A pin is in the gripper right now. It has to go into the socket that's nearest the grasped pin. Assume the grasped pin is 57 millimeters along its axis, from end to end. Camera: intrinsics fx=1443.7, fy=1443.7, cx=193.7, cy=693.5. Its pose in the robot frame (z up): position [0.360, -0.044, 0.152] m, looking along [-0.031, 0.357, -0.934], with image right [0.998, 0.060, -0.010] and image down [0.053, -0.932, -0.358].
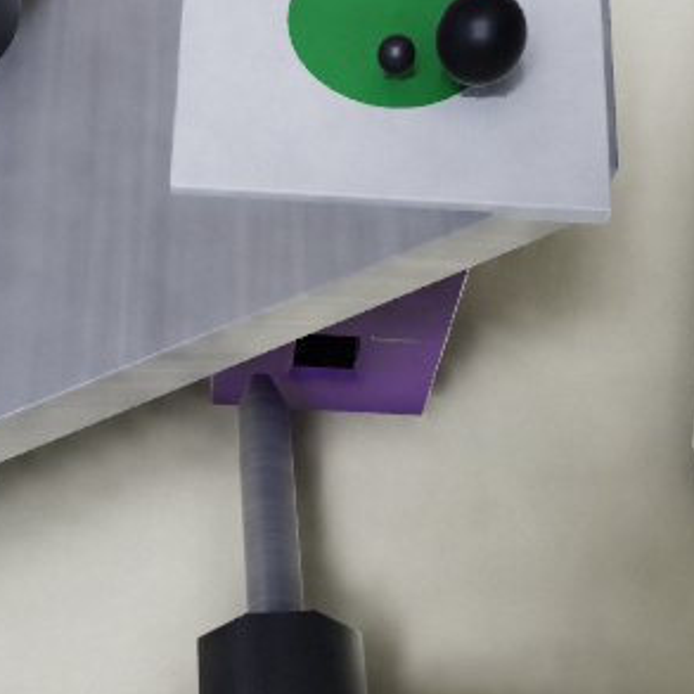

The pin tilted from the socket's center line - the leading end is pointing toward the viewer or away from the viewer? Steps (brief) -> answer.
If it were straight, the pin would be seen about 58° from end-on
It's seen about 52° from end-on
Its rear end leans 58 - 52 = 6° toward the viewer, so its leading end points away from the viewer
Answer: Away
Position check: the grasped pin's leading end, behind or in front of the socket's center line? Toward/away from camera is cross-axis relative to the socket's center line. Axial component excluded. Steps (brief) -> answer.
Leading end at (260,377), socket at (326,355)
Gap along the axis ≈ 3.5 mm
Pushed straight in, it lands at (262,345)
Its miss has a component of 8.3 px toward the viewer
Scale that way ≈ 5.82 px/mm
Offset = 8.3 / 5.82 = 1.4 mm
Answer: In front
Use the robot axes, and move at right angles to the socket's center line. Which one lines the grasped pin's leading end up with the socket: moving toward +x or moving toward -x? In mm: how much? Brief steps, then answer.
Move to the right ≈ 6.3 mm, along [1.00, 0.00, 0.03]
Move away from the viewer ≈ 1.4 mm, along [0.03, 0.02, -1.00]
x: 6.3 × 1.0 + 1.4 × 0.03 = 6.3 mm
Answer: +x, 6.3 mm
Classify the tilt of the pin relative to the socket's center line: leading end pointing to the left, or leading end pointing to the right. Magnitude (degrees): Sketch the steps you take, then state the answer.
Leading end at (260,377)
30 mm back along its center line: (278,655)
If it were straight, that would be at (245,670)
The difference has a component of 32.9 px to the right
At about 11.42 px/mm, that's 32.9 / 11.42 = 2.9 mm
Its rear end leans asin(2.9 / 30) = 6° that way, so its leading end points to the left
Answer: Left, 6°
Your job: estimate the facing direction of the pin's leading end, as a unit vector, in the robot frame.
[-0.09, 0.99, -0.09]
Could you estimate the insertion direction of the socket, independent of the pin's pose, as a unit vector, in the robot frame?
[0.00, 1.00, 0.02]
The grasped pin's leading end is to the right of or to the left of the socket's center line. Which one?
Left
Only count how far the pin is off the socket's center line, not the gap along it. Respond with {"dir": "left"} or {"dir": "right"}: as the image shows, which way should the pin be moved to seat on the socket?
{"dir": "right"}
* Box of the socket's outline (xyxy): [293, 335, 361, 375]
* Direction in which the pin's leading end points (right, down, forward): [-0.03, -0.90, 0.44]
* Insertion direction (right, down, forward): [0.06, -0.94, 0.34]
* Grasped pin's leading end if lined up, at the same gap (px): (325,387)
